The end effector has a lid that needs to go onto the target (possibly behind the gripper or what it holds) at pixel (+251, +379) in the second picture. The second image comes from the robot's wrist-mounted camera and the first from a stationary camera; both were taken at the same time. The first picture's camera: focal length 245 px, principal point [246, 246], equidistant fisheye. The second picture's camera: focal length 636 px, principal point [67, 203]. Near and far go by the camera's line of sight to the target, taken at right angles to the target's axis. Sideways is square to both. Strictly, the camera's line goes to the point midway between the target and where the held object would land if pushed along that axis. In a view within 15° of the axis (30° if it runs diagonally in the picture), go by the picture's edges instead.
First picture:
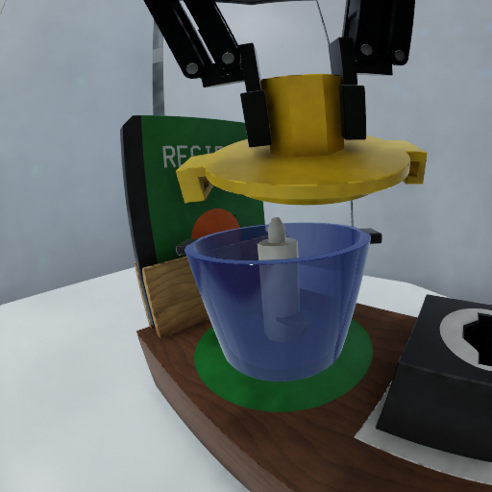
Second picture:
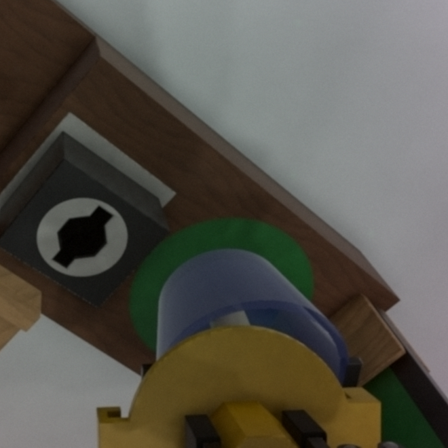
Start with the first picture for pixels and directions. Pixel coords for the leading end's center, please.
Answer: [308, 180]
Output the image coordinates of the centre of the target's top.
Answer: [277, 235]
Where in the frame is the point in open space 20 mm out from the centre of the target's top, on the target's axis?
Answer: [273, 181]
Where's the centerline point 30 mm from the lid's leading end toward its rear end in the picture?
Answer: [301, 95]
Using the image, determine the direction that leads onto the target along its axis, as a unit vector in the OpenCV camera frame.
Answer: [0.10, 0.97, 0.22]
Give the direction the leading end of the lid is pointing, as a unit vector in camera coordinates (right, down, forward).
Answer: [0.15, 0.81, 0.57]
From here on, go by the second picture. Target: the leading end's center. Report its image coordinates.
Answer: [229, 422]
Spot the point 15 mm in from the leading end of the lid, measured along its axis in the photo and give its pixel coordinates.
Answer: [243, 443]
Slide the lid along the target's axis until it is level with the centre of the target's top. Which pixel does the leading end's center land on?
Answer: [215, 379]
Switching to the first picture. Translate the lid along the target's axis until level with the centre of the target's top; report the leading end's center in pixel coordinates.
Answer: [311, 234]
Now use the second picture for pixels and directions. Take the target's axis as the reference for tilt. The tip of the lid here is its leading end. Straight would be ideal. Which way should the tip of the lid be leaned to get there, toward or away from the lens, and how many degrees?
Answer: Toward the lens, 21°
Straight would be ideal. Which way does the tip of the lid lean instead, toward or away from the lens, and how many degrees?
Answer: Away from the lens, 21°
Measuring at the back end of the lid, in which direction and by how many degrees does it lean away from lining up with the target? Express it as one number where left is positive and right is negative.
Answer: -8°
